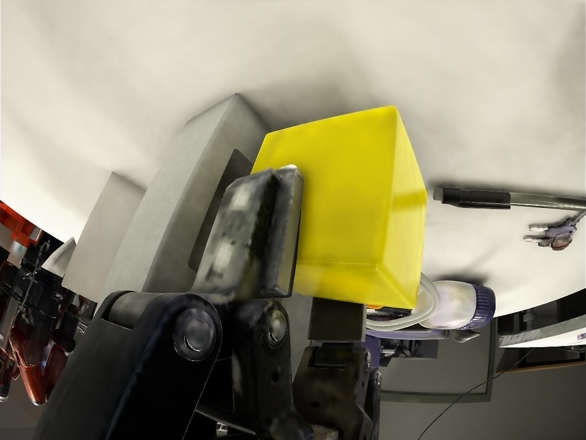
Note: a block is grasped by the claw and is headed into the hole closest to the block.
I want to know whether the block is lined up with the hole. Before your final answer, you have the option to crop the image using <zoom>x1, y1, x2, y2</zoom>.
<zoom>130, 30, 490, 390</zoom>
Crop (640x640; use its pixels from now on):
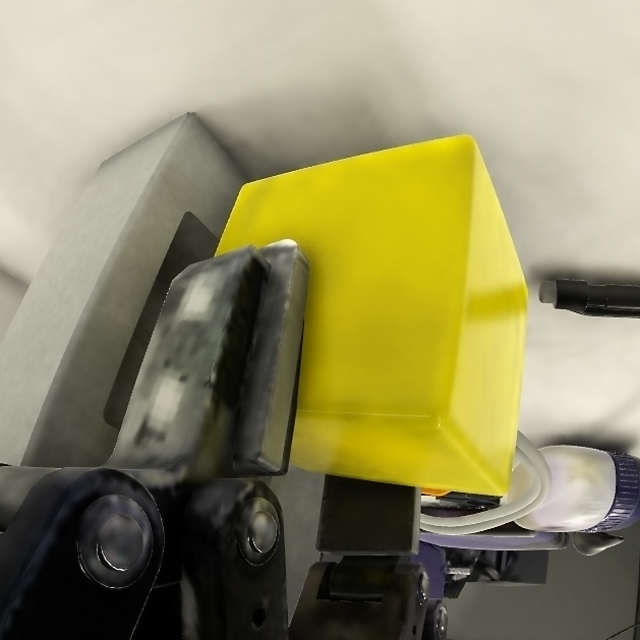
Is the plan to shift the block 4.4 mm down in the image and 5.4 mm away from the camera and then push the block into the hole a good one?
Not yet. That move goes the wrong way. Tilt the block's rear end 5 degrees up in the image and 2 degrees away from the camera, pivoting on its leading end. Roll it 4 degrees clockwise, as seen from its rear end. Move the block 4.4 mm down in the image and 5.4 mm toward the camera. Then push it straight in.
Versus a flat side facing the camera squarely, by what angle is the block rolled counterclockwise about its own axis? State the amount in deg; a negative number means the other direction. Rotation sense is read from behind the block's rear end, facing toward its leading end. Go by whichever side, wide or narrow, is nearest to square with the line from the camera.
-27
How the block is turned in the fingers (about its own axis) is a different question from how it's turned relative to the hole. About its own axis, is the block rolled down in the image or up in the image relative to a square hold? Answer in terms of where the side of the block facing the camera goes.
down
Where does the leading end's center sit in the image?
(274, 337)
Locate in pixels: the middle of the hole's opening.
(226, 363)
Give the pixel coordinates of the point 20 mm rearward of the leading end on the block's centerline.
(354, 335)
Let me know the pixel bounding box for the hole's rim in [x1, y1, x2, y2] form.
[100, 207, 306, 501]
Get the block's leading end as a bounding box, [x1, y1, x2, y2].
[157, 181, 348, 471]
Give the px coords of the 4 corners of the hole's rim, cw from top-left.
(187, 207), (306, 327), (266, 501), (100, 419)
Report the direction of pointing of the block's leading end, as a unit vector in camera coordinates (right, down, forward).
[-0.80, 0.02, 0.59]
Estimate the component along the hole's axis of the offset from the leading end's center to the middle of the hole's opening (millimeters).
10.3
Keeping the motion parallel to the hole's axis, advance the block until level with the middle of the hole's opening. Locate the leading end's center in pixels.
(239, 342)
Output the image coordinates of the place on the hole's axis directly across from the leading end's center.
(262, 359)
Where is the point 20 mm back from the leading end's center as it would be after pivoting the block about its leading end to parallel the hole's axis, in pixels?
(355, 326)
